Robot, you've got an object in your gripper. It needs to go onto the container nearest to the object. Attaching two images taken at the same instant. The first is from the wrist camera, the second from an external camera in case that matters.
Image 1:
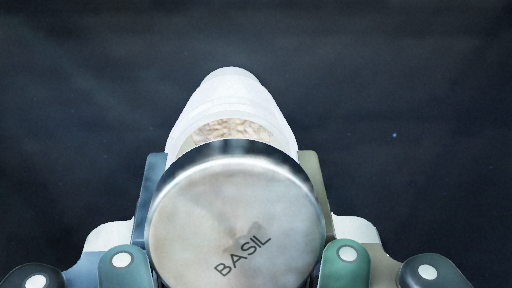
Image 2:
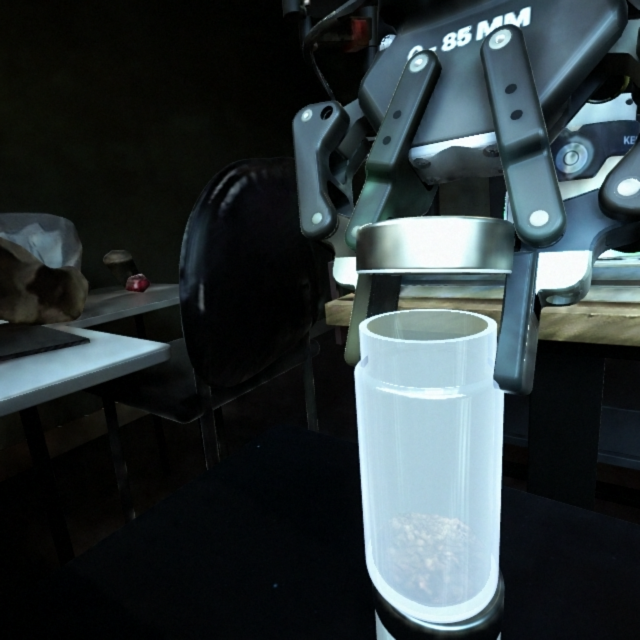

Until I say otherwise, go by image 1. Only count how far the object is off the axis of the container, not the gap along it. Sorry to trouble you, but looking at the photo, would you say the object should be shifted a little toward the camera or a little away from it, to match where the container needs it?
toward
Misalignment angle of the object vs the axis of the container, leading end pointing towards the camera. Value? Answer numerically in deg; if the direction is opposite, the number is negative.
9
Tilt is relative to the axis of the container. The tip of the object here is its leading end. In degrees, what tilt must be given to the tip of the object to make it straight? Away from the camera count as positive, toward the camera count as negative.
+9°
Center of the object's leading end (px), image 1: (234, 213)
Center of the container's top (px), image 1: (232, 175)
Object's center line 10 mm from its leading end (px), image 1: (235, 234)
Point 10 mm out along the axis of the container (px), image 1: (232, 186)
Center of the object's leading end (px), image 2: (430, 274)
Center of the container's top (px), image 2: (425, 323)
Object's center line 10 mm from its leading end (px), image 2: (431, 239)
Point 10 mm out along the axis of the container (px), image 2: (424, 289)
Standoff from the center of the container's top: 13.4 mm
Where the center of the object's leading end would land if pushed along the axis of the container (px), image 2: (431, 318)
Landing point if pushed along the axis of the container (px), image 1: (234, 196)
